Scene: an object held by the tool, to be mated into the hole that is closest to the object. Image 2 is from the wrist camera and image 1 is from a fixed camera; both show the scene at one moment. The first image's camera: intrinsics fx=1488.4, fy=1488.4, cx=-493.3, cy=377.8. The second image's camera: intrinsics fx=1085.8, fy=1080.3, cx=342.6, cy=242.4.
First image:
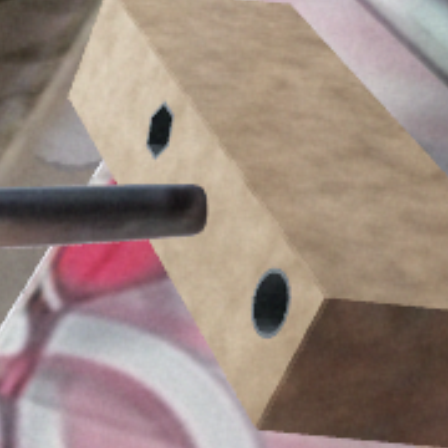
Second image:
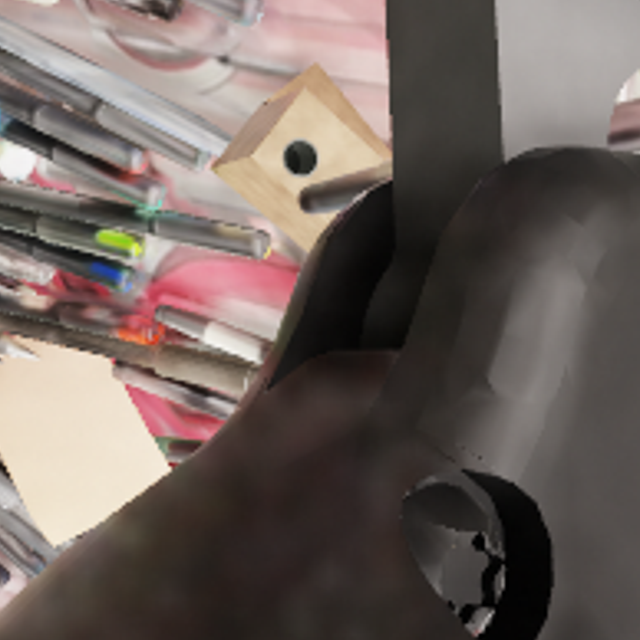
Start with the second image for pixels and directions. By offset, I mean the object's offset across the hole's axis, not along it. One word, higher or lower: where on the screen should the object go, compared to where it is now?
higher
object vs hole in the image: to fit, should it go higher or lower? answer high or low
high
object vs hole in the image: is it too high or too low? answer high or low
low
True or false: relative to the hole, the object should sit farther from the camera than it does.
True
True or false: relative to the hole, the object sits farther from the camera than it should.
False
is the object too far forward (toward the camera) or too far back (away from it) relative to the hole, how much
too far forward, 5.4 mm
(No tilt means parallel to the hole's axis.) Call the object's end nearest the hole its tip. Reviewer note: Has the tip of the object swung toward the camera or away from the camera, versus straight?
The tip has swung 21° toward the camera.
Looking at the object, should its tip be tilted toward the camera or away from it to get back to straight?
away
